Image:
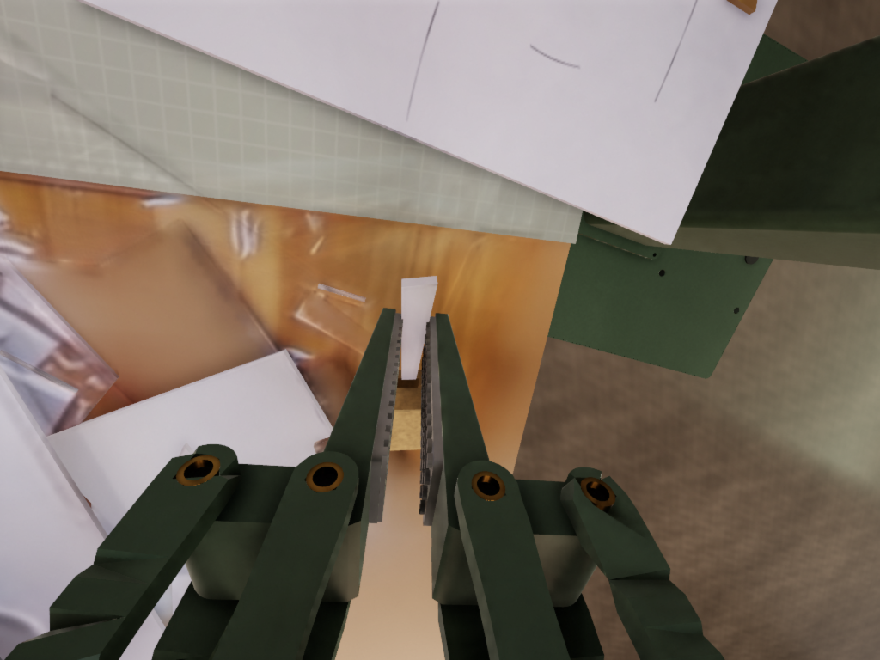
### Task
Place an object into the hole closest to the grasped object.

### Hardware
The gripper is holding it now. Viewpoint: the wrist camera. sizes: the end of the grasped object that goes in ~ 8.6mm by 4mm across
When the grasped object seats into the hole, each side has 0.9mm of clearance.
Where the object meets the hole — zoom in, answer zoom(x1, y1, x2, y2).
zoom(360, 330, 460, 430)
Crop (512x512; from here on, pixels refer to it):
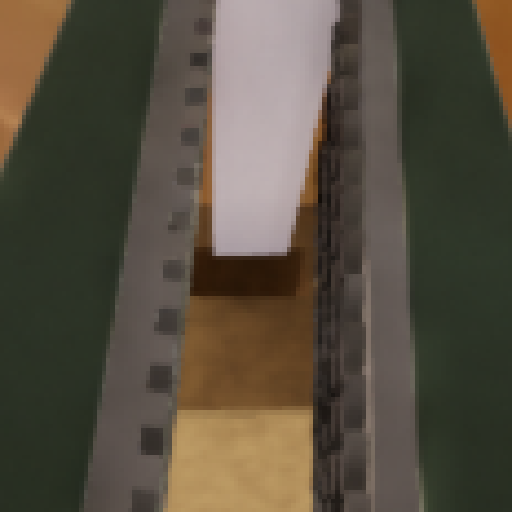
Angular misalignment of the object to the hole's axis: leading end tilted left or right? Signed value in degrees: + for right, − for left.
0
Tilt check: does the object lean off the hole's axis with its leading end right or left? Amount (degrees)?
0 deg
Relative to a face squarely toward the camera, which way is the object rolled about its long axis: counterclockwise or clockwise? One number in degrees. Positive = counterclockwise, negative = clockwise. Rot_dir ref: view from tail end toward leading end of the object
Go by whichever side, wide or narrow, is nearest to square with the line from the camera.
+6
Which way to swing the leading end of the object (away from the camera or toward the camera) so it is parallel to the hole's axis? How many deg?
11 deg toward
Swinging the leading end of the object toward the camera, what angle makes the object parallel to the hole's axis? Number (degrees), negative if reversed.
+11
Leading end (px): (250, 237)
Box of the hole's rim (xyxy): [186, 247, 309, 297]
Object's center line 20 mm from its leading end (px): (264, 93)
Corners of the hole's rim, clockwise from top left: (186, 248), (303, 247), (309, 297), (188, 297)
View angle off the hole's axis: 44 deg
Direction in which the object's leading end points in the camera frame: [-0.12, 0.66, 0.74]
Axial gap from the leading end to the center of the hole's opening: 5 mm
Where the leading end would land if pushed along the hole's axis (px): (246, 275)
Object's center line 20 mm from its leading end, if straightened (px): (269, 60)
